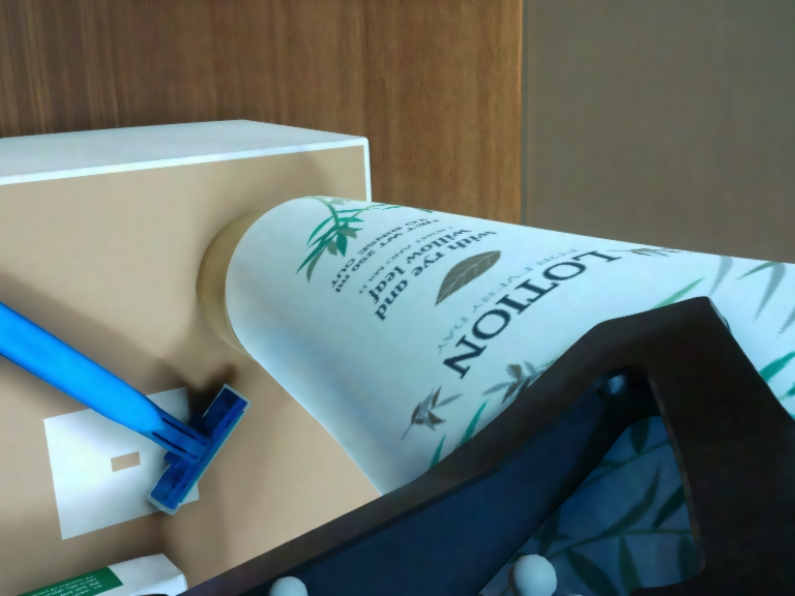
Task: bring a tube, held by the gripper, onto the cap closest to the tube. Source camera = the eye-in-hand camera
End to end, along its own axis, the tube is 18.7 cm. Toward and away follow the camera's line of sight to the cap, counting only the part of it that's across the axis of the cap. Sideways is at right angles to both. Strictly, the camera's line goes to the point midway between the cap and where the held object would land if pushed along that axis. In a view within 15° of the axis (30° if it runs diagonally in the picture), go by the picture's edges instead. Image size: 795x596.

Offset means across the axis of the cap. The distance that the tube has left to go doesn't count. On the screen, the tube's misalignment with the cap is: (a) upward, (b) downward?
(a) upward
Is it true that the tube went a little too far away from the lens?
No
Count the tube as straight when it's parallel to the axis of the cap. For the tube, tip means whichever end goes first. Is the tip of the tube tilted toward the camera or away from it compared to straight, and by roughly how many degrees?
Away from the camera, 9.4°
